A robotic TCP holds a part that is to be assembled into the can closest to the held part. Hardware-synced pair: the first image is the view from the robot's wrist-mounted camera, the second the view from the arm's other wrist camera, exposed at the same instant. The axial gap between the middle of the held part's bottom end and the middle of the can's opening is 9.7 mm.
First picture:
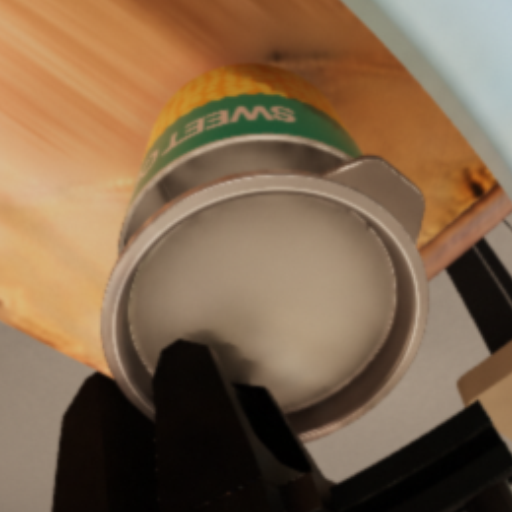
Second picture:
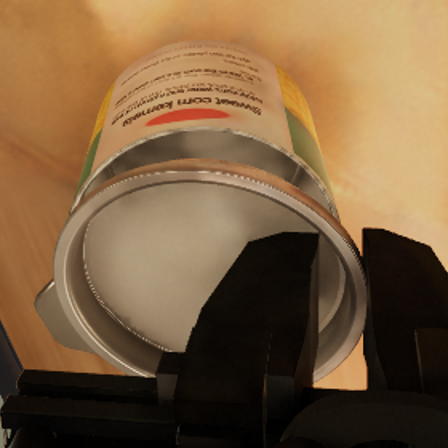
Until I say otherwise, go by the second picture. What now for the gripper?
Swing the part's tail end 8° to the right and 9° toward the viewer, pivoting on its leading end. Move the part 1.9 mm to the left and 3.1 mm away from the viewer. Then push it straight in.
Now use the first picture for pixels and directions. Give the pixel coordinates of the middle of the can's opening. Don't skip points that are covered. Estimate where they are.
(261,269)
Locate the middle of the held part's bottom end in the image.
(265,314)
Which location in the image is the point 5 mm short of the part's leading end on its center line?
(268,328)
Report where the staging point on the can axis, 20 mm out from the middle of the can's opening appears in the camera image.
(270,340)
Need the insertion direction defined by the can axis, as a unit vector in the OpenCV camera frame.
[-0.02, -0.59, 0.81]
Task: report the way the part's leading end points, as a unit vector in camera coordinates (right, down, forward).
[-0.06, -0.42, 0.91]
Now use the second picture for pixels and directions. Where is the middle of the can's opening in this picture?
(204,251)
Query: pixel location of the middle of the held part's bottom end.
(213,265)
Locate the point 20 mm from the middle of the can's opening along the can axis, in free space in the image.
(203,310)
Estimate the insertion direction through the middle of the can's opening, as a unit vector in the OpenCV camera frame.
[0.00, -0.38, 0.93]
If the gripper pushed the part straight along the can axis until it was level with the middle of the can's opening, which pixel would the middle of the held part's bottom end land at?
(213,238)
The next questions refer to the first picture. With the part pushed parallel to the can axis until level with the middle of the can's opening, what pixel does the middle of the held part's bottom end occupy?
(261,282)
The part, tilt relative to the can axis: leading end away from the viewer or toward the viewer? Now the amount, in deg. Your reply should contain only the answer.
11° away
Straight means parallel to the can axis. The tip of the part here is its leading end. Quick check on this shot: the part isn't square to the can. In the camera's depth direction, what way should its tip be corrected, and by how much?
Toward the camera, 11°
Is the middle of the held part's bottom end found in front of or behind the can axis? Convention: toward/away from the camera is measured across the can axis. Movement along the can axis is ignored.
Behind
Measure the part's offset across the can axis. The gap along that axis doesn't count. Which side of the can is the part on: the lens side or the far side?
the far side
